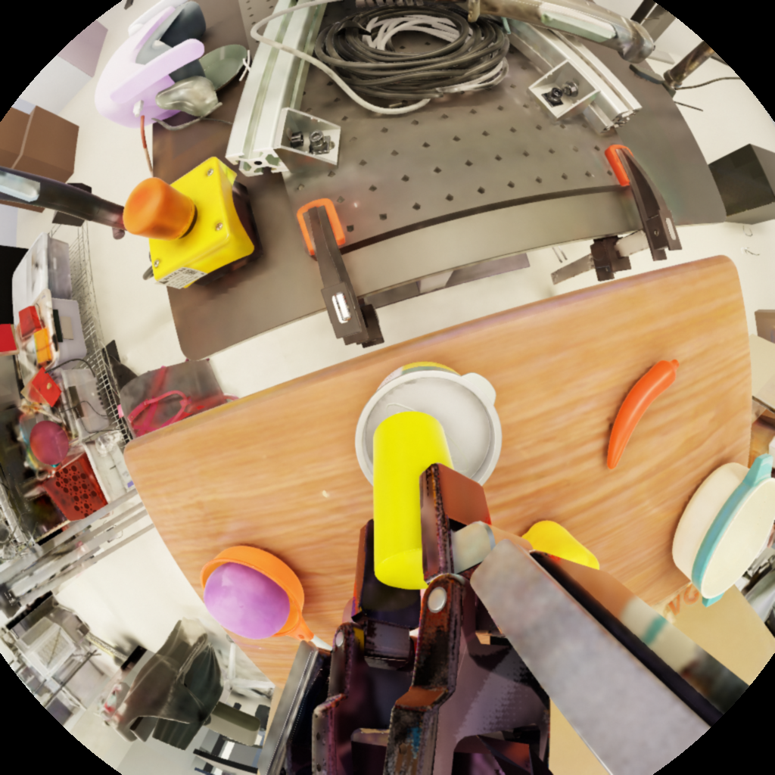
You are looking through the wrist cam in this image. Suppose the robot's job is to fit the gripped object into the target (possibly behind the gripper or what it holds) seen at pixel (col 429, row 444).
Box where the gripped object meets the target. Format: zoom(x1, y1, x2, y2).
zoom(230, 300, 530, 600)
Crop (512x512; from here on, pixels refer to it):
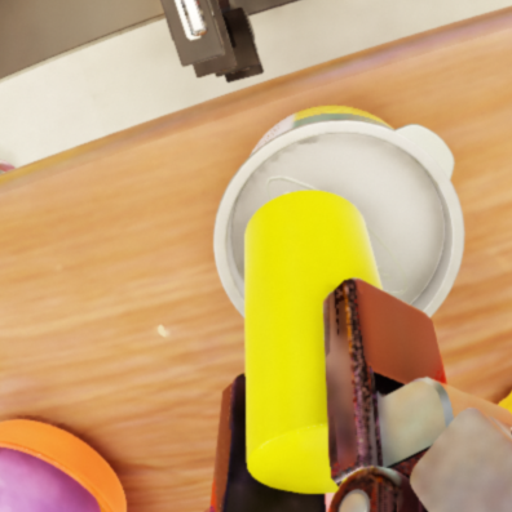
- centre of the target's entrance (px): (340, 247)
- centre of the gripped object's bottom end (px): (305, 237)
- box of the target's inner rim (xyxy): [226, 133, 452, 347]
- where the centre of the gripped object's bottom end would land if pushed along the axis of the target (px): (305, 229)
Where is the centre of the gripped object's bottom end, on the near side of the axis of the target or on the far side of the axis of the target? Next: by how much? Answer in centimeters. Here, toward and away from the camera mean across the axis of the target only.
near side, 0.57 cm
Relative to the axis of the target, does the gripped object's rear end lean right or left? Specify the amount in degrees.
right, 2.9°
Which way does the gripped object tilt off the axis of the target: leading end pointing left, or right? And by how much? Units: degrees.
left, 2.9°
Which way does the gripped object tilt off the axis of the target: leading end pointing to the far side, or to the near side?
near side
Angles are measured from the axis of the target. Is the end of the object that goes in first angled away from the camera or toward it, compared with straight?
toward
